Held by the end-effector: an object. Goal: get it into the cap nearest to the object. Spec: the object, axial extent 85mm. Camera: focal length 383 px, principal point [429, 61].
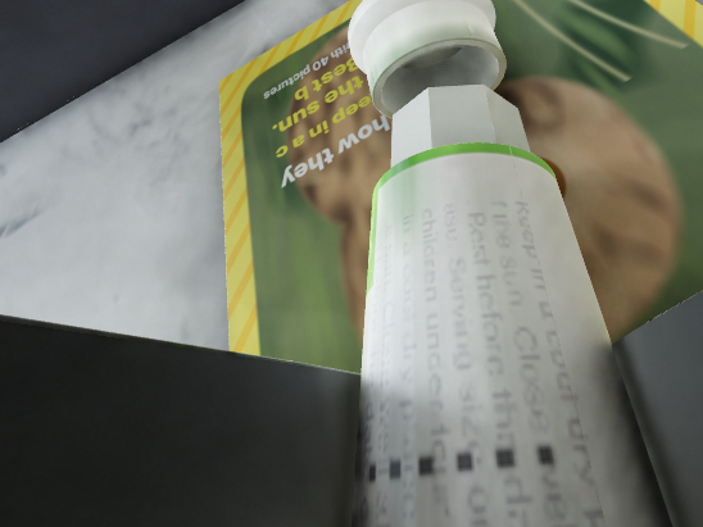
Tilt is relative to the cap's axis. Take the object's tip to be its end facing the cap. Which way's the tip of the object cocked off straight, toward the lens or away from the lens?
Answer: Away

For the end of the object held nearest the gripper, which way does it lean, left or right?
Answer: left

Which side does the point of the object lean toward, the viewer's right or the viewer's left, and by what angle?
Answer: The viewer's right, 9.0°

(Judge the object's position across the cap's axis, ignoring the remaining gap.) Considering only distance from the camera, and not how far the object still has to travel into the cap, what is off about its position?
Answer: It is too close to the camera

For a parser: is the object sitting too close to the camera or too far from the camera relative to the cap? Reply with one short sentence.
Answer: It is too close to the camera.
